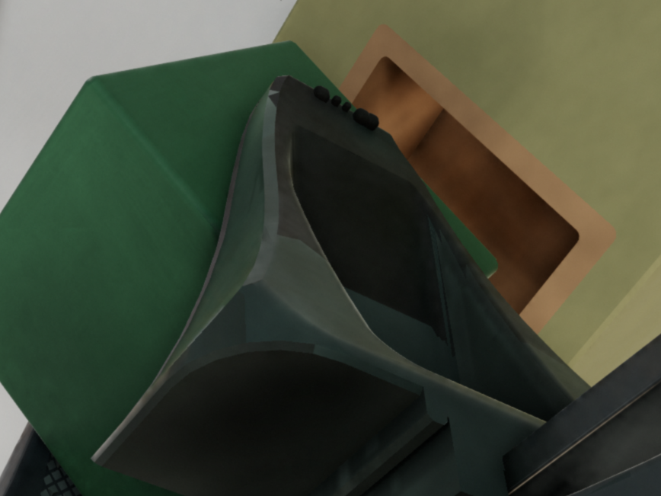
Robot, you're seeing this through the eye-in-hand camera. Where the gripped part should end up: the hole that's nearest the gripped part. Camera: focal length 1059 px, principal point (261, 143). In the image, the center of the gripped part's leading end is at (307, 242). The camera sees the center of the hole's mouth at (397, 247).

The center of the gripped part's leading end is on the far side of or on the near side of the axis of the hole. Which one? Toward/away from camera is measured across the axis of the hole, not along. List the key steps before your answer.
Leading end at (307, 242), hole at (397, 247)
Gap along the axis ≈ 20.5 mm
Pushed straight in, it lands at (379, 239)
Its miss has a component of 16.8 px to the far side
Scale that way ≈ 4.44 px/mm
Offset = 16.8 / 4.44 = 3.8 mm
So: Far side
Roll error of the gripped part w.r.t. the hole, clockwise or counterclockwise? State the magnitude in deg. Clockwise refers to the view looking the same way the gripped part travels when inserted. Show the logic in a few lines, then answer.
Across its leading end, its midline runs from (216, 136) to (405, 356)
Matched to the hole, that would run from (205, 153) to (419, 340)
So it's rolled about 10° clockwise
So: Clockwise, 10°
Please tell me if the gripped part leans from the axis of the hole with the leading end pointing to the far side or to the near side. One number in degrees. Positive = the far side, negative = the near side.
7
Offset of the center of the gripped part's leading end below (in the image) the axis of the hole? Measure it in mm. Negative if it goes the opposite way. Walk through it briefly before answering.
Leading end at (307, 242), hole at (397, 247)
Gap along the axis ≈ 20.5 mm
Pushed straight in, it lands at (379, 239)
Its miss has a component of 9.1 px toward the top of the picture
Scale that way ≈ 5.51 px/mm
Offset = 9.1 / 5.51 = 1.7 mm
So: -1.7
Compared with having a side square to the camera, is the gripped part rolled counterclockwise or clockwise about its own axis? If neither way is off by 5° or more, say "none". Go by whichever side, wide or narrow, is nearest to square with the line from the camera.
Counterclockwise
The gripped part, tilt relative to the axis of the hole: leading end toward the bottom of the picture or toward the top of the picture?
Up
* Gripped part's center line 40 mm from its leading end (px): (156, 316)
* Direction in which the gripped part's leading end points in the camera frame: [0.56, -0.18, 0.81]
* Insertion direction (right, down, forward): [0.68, 0.04, 0.73]
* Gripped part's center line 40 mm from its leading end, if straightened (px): (123, 249)
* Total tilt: 16°
